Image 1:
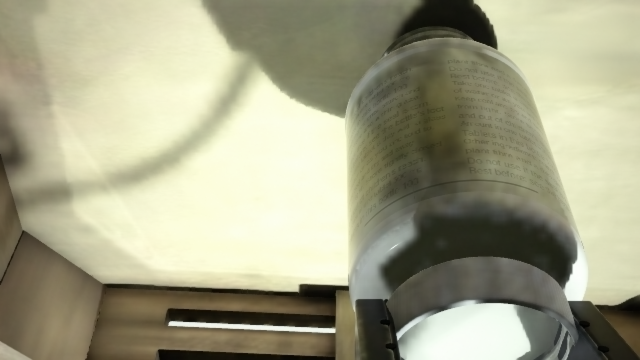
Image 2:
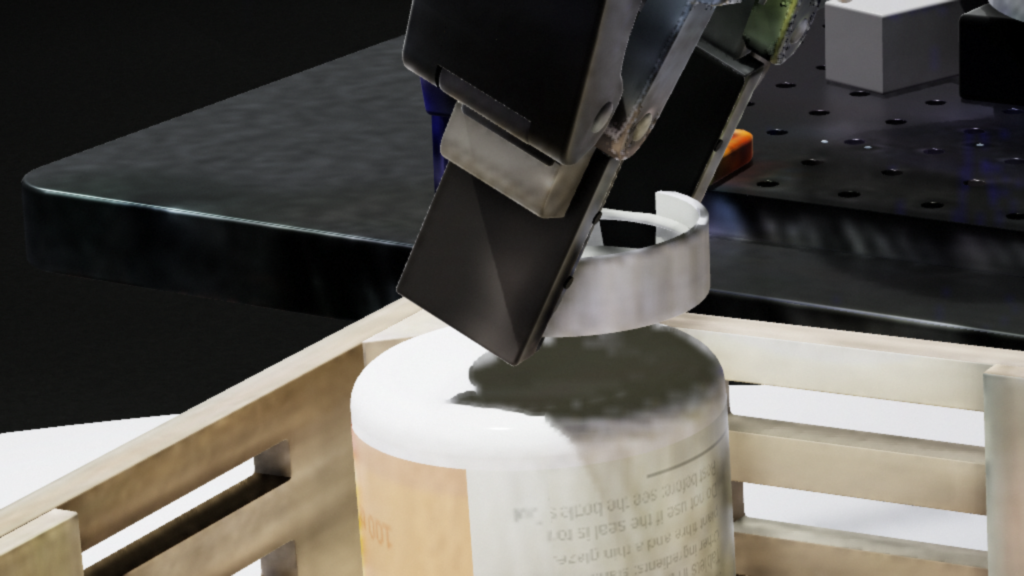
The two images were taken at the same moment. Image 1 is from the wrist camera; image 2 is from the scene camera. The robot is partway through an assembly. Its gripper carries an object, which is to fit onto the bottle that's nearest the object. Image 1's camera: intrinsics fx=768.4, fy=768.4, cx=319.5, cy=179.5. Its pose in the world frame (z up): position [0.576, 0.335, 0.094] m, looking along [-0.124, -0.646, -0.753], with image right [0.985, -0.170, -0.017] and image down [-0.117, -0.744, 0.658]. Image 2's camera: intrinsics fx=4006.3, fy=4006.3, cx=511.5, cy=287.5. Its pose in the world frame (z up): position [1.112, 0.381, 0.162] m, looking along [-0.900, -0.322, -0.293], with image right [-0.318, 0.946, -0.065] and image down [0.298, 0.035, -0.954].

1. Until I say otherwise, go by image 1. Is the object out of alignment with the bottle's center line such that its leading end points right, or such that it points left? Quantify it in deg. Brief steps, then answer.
Leading end at x=473, y=318
10 mm back along its center line: x=480, y=357
If it were straight, that would be at x=480, y=356
The difference has a component of 0.0 px left
At about 4.96 px/mm, that's 0.0 / 4.96 = 0.0 mm
Its back end leans asin(0.0 / 10) = 0° that way
So: 0 degrees
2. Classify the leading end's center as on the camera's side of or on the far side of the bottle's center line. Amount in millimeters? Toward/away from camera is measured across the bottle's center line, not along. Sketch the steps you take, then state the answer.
Image 1: leading end at x=473, y=318, bottle at x=469, y=300
Image 2: leading end at x=575, y=296, bottle at x=535, y=361
Let g be the gap along the axis, d the offset away from image 1's camera, and s the offset to the right in image 1
s ≈ 0.3 mm
In image 1 it looks 3.7 mm out along the axis: 0.77 g + 0.63 d = 3.7
In image 2 it looks 6.4 mm across the axis (right is positive): -0.96 d - 0.27 s = 6.4
Solving: g = 10.3 mm, d = -6.8 mm
So: camera's side, 6.8 mm
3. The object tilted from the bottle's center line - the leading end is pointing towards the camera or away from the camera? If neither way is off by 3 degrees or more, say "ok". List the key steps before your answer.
If it were straight, the object would be seen about 52° from end-on
It's seen about 52° from end-on
Its back end leans 52 - 52 = 0°
So: ok
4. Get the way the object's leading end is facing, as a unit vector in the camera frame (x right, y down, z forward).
[0.02, -0.66, 0.75]
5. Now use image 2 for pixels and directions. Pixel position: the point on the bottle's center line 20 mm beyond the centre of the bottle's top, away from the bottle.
x=527, y=231
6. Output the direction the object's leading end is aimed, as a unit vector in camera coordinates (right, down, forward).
[0.07, 0.95, 0.29]
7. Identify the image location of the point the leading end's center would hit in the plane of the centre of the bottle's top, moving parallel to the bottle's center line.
x=579, y=363
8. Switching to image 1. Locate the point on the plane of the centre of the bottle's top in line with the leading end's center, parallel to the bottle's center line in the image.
x=467, y=281
